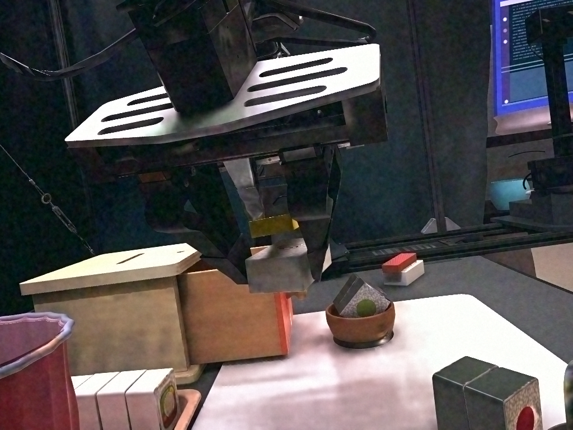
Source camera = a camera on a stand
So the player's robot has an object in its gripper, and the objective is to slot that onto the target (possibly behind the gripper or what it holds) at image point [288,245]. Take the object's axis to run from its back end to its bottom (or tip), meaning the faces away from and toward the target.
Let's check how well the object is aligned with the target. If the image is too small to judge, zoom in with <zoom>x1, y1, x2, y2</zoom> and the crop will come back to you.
<zoom>180, 150, 360, 330</zoom>
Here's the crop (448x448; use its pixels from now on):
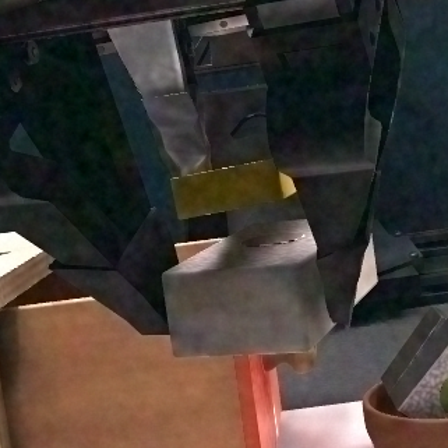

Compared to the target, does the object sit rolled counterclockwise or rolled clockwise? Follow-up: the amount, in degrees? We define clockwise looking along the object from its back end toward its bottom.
counterclockwise, 13 degrees

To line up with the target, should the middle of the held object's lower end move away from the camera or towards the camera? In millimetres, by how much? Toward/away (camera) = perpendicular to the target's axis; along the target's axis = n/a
Unclear from this view: probably between 4.0 mm towards and 7.0 mm away. A closer look or another angle would help.

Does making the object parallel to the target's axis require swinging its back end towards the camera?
yes

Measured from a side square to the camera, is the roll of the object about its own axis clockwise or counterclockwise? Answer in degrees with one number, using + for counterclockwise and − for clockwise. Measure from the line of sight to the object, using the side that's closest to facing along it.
-8

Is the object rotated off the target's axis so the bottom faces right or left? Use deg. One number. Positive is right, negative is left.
3
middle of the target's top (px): [270, 238]
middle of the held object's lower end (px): [251, 202]
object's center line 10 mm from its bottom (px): [244, 164]
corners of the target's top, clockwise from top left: [149, 273], [249, 221], [369, 210], [298, 261]
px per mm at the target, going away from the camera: 0.6
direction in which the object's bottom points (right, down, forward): [0.19, 0.98, 0.00]
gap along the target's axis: 10.3 mm
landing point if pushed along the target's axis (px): [256, 240]
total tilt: 5 degrees
